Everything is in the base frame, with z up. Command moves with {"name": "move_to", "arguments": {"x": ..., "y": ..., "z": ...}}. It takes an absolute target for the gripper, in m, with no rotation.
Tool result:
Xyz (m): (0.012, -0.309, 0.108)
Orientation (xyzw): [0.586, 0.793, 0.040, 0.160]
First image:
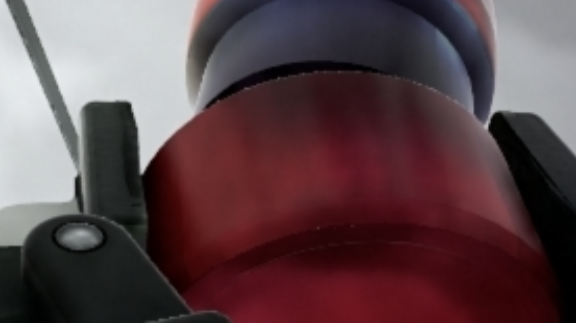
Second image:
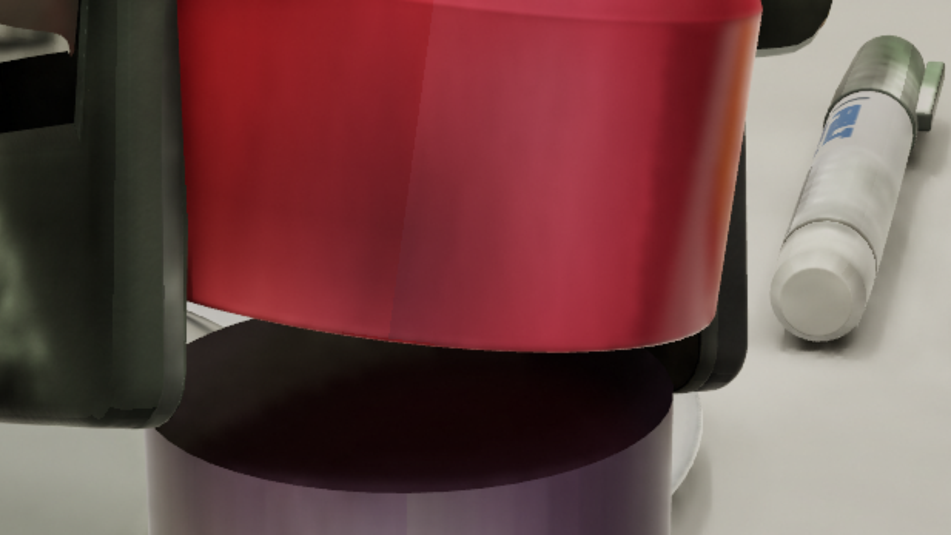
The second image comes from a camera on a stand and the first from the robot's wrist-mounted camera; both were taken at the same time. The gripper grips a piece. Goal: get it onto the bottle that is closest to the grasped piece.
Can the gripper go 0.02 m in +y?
{"name": "move_to", "arguments": {"x": 0.012, "y": -0.289, "z": 0.108}}
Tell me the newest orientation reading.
[0.586, 0.793, 0.040, 0.160]
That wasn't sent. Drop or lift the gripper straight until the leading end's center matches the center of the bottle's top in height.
{"name": "move_to", "arguments": {"x": 0.012, "y": -0.309, "z": 0.098}}
